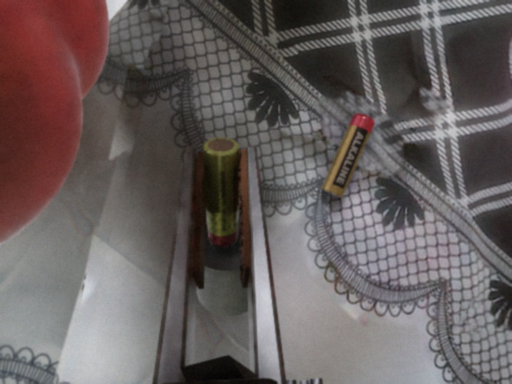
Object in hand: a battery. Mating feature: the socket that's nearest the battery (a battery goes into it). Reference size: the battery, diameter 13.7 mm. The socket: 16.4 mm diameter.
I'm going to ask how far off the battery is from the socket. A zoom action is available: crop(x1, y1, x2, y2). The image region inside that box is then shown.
crop(150, 150, 310, 310)
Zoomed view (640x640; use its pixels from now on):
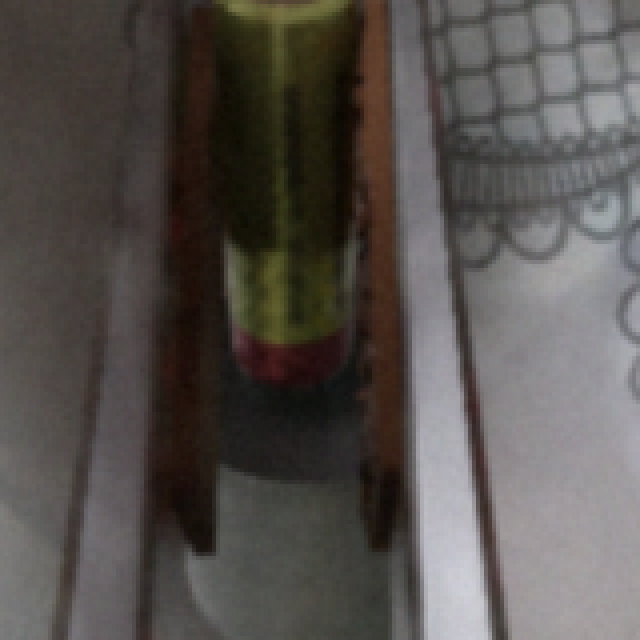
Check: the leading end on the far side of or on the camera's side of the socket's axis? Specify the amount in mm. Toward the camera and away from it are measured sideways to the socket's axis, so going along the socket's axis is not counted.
1.0 mm to the camera's side
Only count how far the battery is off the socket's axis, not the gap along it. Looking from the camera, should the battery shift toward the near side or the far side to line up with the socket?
Far side
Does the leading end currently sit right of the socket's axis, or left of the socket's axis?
Left
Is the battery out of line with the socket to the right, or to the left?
left
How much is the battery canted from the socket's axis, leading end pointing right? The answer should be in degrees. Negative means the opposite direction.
-1
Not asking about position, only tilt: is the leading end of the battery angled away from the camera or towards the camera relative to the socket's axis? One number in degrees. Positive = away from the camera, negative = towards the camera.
-1
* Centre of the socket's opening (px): [311, 369]
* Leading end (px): [293, 361]
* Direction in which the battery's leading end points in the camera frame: [-0.04, 0.80, 0.59]
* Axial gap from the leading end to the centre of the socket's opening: 2.6 mm
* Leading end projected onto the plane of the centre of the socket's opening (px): [293, 376]
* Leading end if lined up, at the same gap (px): [310, 354]
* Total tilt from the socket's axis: 2 degrees
